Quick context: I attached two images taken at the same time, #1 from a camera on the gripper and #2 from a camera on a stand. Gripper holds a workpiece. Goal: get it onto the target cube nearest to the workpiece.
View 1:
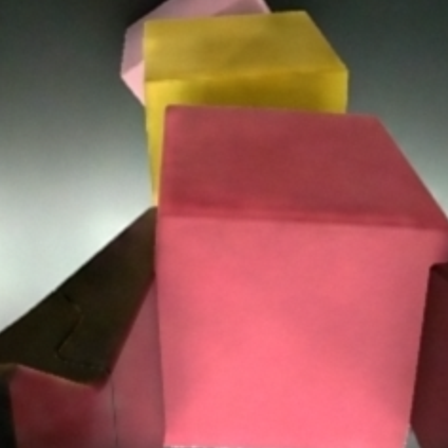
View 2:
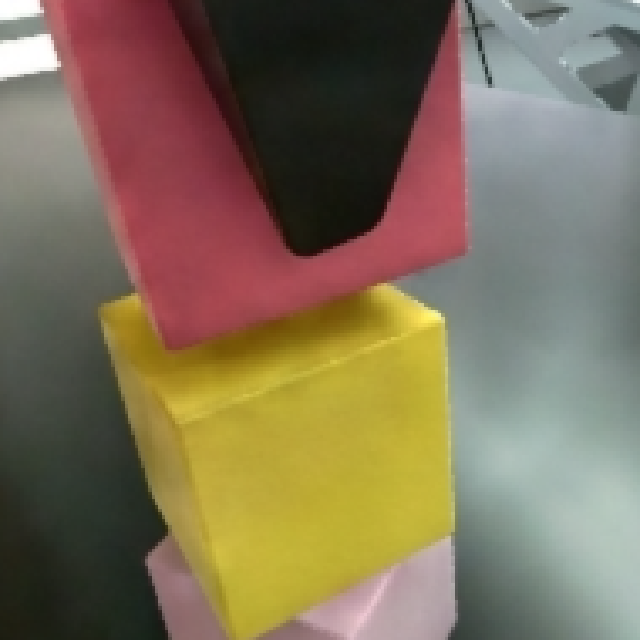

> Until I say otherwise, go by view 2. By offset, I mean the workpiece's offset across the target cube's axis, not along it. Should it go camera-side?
Yes.
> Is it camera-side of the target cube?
No.
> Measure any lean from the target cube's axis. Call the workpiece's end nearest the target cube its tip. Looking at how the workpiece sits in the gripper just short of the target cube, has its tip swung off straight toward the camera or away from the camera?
Its tip has swung 3° away from the camera.
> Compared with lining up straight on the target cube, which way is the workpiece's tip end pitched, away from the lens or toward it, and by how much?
Away from the lens, 3°
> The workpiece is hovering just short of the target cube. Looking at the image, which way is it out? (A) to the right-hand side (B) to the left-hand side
A
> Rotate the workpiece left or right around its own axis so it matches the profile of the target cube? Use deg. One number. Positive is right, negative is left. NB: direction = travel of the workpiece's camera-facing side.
7
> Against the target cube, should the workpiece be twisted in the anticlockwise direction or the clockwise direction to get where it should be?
anticlockwise
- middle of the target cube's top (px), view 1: (247, 164)
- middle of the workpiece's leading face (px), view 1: (259, 203)
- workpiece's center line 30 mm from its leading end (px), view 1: (284, 320)
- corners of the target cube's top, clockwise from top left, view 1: (142, 80), (350, 67), (341, 238), (155, 251)
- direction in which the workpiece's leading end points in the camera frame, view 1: [0.00, -0.36, 0.93]
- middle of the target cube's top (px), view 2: (256, 309)
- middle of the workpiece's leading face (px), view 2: (274, 251)
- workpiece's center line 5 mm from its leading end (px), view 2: (267, 216)
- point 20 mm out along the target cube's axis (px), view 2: (227, 157)
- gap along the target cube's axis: 6 mm
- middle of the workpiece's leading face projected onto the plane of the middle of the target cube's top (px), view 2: (281, 296)
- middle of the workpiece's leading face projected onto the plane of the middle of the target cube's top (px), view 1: (254, 184)
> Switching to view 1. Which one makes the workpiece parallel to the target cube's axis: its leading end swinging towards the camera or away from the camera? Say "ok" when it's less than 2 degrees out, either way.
towards
